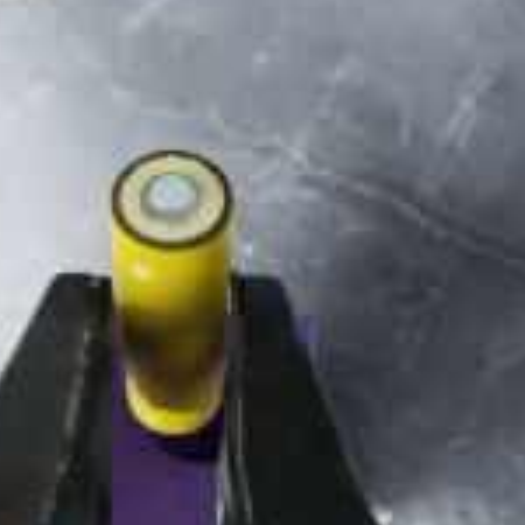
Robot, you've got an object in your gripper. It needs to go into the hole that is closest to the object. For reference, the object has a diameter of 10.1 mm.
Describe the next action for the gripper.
Tilt the object's rear end 8° to the far side, pivoting on its leading end. Shift the object 3.3 mm right. Then guide it straight in.

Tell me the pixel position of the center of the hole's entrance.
(205, 407)

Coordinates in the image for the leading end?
(175, 397)

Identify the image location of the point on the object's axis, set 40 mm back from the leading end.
(171, 214)

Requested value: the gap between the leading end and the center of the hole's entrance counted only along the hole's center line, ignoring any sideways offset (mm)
3.1 mm

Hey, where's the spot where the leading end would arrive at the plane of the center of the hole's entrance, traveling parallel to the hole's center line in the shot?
(175, 410)

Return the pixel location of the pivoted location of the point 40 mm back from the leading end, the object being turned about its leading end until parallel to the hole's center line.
(169, 162)

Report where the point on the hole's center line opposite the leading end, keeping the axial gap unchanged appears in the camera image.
(205, 394)
